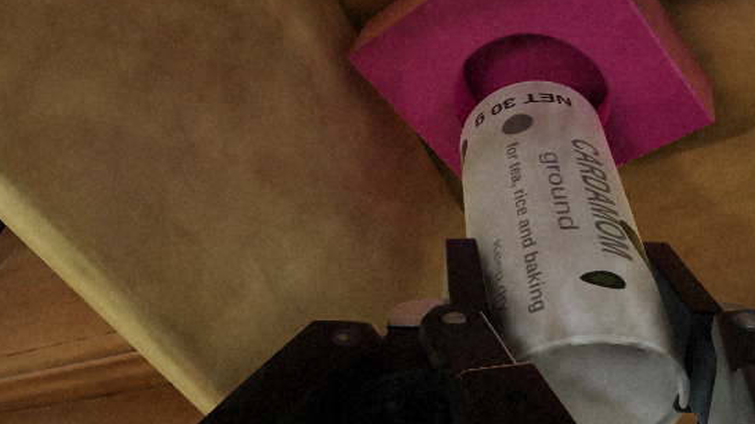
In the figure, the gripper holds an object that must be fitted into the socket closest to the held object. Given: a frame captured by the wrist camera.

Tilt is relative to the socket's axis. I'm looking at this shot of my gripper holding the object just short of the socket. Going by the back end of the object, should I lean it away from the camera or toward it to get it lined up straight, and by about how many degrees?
Away from the camera, 5°
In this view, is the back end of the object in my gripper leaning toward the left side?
No
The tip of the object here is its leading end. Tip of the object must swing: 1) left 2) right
2
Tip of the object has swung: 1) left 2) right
1
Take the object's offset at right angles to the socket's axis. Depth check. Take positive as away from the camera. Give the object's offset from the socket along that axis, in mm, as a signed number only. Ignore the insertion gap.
+6
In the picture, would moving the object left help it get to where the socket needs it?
Yes
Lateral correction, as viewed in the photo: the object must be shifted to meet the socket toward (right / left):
Left
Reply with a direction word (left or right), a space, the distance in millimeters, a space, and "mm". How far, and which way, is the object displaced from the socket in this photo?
right 2 mm
